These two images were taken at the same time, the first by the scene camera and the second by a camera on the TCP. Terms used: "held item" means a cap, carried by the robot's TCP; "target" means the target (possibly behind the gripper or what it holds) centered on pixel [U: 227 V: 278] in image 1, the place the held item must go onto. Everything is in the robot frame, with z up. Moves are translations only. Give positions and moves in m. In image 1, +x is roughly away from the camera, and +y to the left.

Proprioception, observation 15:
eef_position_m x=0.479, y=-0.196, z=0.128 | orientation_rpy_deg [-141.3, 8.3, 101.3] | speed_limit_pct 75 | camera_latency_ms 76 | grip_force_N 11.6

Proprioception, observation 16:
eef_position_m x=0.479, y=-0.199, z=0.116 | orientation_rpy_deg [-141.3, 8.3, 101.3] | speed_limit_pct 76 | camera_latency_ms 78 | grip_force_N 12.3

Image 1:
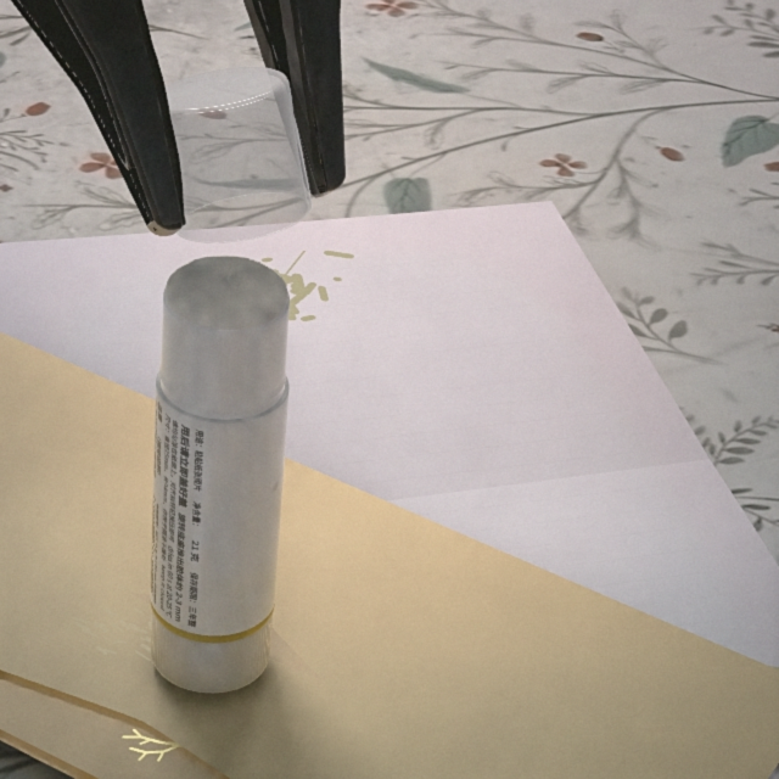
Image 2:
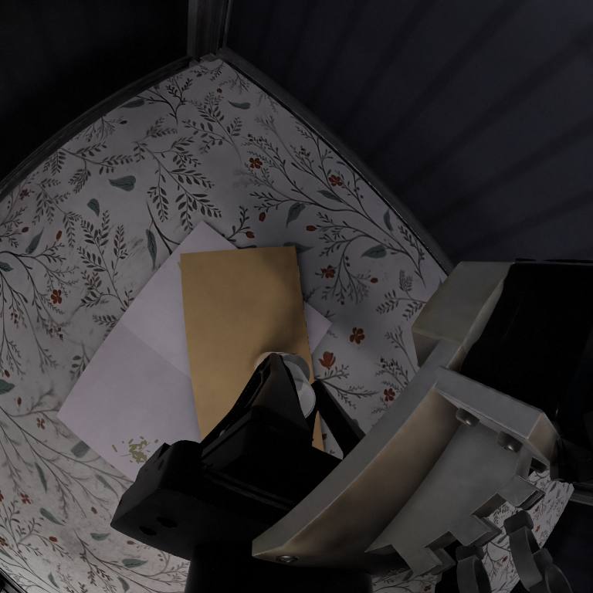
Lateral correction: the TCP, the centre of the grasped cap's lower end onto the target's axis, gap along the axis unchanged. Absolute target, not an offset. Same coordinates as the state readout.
x=0.470, y=-0.196, z=0.116
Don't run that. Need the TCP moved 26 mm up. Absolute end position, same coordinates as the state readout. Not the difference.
x=0.479, y=-0.199, z=0.142
